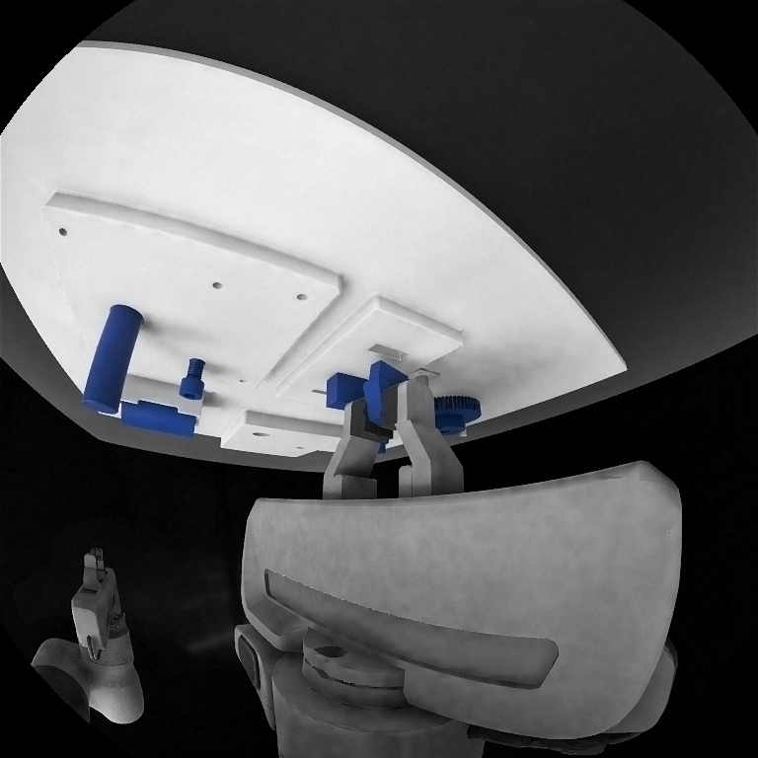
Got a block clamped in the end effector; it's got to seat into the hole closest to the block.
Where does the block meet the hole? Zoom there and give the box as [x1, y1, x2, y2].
[340, 320, 440, 420]
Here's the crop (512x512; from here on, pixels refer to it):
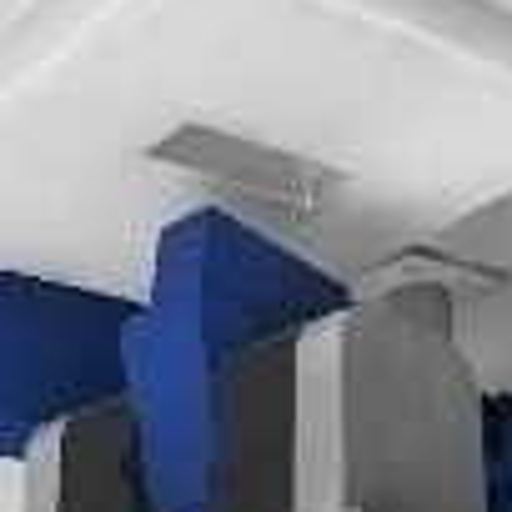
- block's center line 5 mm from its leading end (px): (251, 307)
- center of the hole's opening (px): (253, 167)
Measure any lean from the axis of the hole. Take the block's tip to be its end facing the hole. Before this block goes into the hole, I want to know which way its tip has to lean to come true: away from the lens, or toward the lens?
Toward the lens
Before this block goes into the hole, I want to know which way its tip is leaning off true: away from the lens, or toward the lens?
Away from the lens
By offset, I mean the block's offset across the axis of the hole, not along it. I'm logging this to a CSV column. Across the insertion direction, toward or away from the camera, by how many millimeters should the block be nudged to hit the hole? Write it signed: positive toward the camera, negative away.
3.6
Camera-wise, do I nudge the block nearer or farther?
nearer
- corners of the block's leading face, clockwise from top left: (158, 229), (210, 203), (350, 289), (298, 310)
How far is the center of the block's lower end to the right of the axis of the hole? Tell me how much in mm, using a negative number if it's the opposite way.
-0.1
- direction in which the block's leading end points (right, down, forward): [0.10, -0.86, 0.49]
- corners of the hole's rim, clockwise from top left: (141, 157), (190, 122), (361, 178), (309, 208)
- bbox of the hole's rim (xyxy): [141, 122, 361, 208]
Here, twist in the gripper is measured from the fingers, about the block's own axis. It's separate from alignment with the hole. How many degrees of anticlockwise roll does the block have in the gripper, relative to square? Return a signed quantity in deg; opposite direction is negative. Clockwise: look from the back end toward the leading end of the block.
+2
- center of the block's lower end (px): (256, 259)
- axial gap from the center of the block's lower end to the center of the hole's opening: 7.6 mm
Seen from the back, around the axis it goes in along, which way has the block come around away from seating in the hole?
Clockwise
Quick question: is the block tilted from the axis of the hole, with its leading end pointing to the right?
yes
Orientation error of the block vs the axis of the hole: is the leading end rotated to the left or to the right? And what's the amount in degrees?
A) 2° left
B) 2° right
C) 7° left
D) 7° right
D
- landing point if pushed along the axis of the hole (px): (252, 185)
